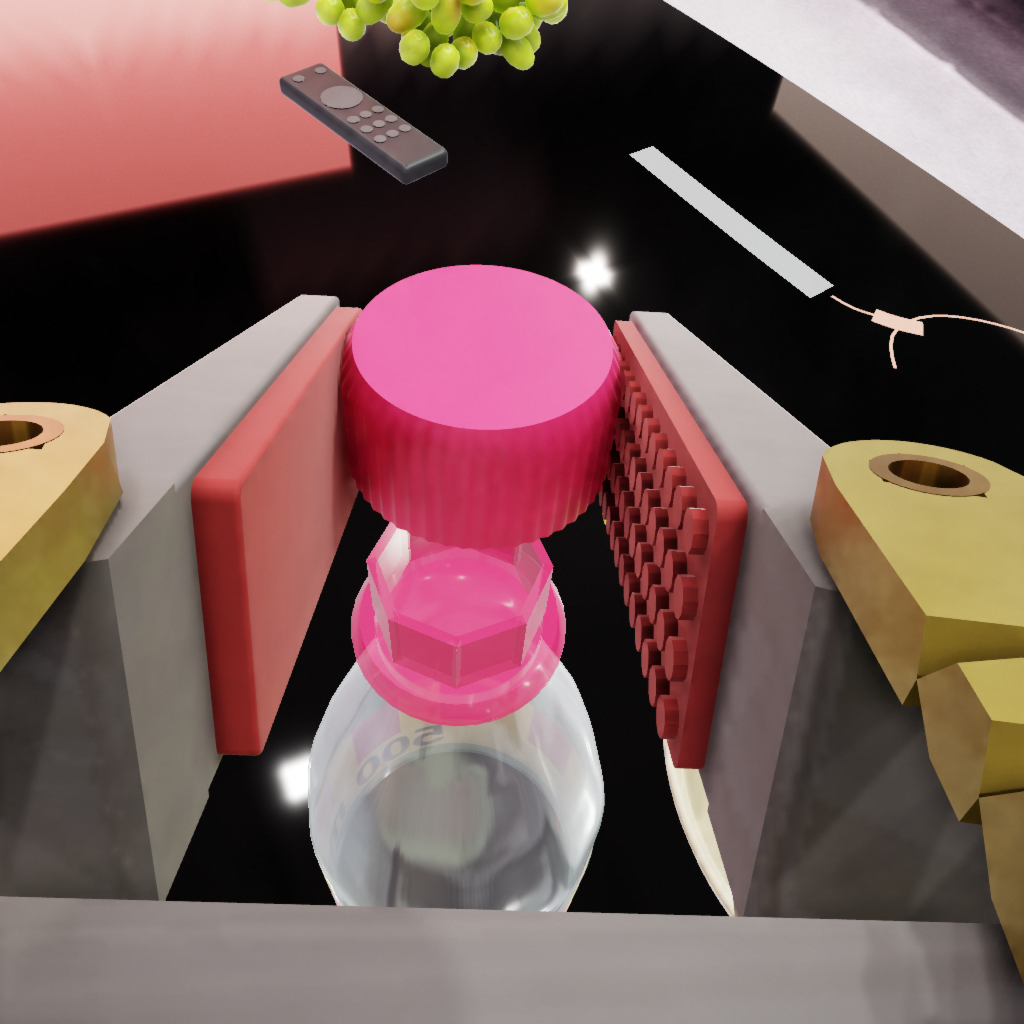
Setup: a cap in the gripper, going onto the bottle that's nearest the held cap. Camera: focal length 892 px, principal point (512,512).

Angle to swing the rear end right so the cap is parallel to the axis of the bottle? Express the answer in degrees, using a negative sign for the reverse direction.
0
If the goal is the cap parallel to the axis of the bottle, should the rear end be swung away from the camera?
no
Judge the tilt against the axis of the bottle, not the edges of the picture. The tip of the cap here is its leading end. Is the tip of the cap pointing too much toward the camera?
Yes
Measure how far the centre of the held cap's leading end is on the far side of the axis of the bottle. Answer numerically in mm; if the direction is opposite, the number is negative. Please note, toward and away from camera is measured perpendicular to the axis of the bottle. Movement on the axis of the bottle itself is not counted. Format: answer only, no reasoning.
+2.5
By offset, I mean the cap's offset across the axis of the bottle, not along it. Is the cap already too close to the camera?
No
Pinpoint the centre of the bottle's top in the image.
(460,563)
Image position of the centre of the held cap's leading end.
(479,448)
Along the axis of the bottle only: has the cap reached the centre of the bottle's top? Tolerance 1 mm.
no
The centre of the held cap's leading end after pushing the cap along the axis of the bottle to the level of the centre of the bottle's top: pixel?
(475,547)
